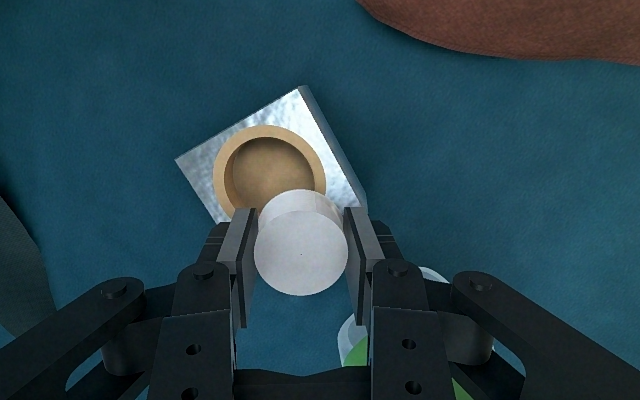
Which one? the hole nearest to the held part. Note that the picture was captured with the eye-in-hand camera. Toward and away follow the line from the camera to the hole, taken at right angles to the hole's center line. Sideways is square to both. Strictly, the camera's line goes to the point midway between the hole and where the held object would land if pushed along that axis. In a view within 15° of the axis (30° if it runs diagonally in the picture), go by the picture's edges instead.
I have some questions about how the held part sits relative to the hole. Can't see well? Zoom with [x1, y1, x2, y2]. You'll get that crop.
[160, 50, 440, 330]
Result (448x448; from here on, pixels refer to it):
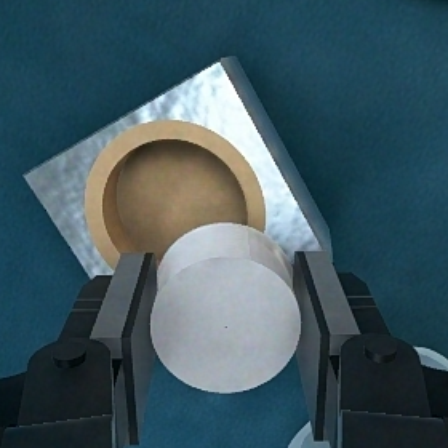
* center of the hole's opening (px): (174, 213)
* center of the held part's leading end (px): (226, 291)
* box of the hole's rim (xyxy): [102, 139, 247, 282]
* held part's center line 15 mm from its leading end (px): (226, 319)
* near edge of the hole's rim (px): (206, 147)
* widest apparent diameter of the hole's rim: 150 px
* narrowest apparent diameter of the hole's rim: 138 px
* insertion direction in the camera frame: [0.08, -0.30, 0.95]
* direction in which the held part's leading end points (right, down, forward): [-0.04, -0.31, 0.95]
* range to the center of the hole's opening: 14.3 cm
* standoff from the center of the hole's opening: 2.9 mm
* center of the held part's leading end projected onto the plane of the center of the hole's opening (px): (227, 287)
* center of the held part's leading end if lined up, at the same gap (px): (171, 217)
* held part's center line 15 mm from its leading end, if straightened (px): (217, 319)

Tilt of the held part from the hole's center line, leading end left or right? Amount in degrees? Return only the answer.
left, 6°

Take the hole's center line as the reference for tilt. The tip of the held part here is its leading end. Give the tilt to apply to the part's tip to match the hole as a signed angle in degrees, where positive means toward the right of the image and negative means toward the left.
+6°

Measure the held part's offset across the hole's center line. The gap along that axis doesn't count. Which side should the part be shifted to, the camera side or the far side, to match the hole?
The camera side, 10.2 mm.

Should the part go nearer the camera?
Yes
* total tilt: 7°
